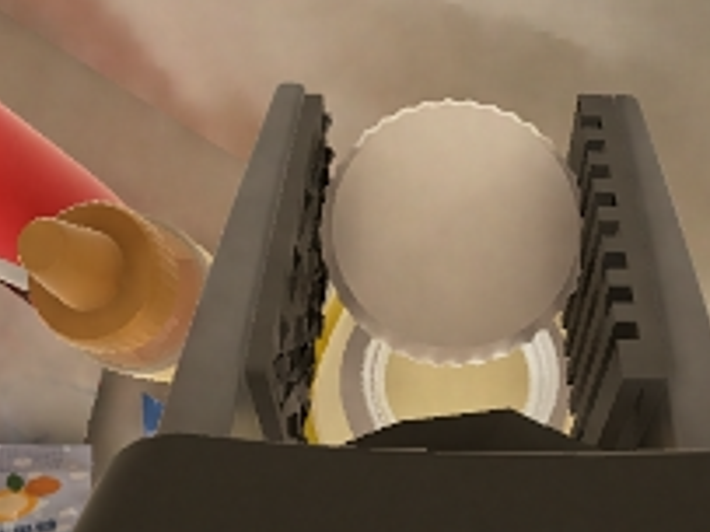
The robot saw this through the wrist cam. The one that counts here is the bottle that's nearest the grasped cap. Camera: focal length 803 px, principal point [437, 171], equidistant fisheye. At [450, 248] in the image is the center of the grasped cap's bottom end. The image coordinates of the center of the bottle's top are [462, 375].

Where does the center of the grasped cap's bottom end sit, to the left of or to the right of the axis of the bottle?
Left
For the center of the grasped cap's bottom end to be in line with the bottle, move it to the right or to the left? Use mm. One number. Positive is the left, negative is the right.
-1.7
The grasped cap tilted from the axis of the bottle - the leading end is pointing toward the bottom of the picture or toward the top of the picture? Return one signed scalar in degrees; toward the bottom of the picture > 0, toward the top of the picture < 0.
-2
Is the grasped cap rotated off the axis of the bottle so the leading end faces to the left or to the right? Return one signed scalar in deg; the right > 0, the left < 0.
1
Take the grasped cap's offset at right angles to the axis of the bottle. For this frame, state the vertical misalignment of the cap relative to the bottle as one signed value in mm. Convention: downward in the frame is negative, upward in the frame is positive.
+15.9 mm
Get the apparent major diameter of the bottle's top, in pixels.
195
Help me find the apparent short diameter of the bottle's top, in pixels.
190
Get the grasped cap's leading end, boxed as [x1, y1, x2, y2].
[332, 135, 568, 367]
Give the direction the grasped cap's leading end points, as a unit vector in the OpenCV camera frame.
[-0.02, 0.27, 0.96]
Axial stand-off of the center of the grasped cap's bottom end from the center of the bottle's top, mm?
Unclear from nearly end-on: roughly 0 to 10 mm. A look from the side would settle it.
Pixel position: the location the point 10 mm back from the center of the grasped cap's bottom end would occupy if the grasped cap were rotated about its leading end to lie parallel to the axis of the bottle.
[454, 229]
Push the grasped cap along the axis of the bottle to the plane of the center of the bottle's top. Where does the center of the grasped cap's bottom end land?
[449, 255]
